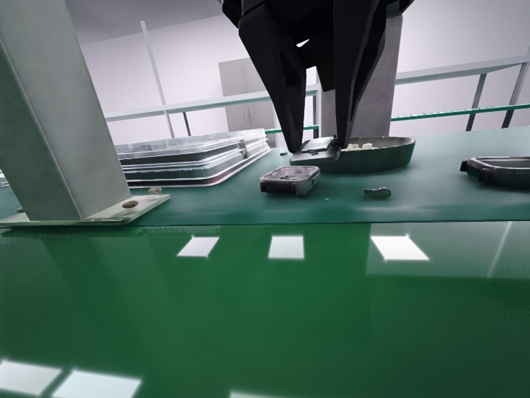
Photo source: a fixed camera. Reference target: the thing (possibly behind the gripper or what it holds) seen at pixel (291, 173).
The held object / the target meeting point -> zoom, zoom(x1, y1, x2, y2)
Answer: zoom(230, 60, 450, 280)
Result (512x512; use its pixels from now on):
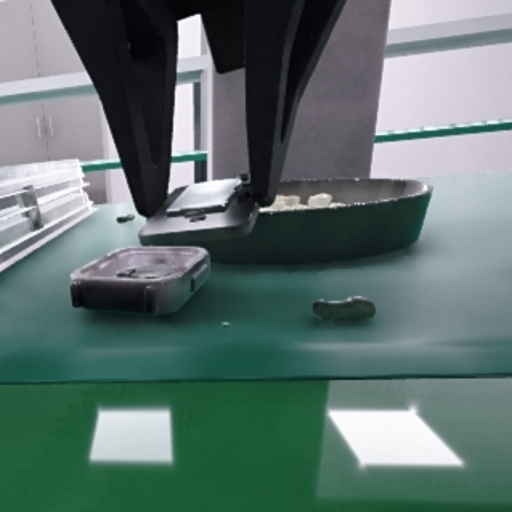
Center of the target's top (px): (142,265)
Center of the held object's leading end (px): (207,213)
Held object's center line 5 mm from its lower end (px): (204,196)
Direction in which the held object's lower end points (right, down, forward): [0.29, 0.83, 0.48]
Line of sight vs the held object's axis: 70.3°
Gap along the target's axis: 15.5 mm
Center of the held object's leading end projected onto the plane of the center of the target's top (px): (207,267)

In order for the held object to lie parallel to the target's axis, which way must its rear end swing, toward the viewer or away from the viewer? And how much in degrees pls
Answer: 11.2° away

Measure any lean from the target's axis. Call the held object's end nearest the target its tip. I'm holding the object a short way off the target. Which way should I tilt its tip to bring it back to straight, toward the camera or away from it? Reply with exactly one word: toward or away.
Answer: toward

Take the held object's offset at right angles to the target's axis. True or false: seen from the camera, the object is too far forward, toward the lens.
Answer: True

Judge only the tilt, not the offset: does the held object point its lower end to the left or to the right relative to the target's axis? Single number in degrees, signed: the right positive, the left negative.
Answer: 9.3
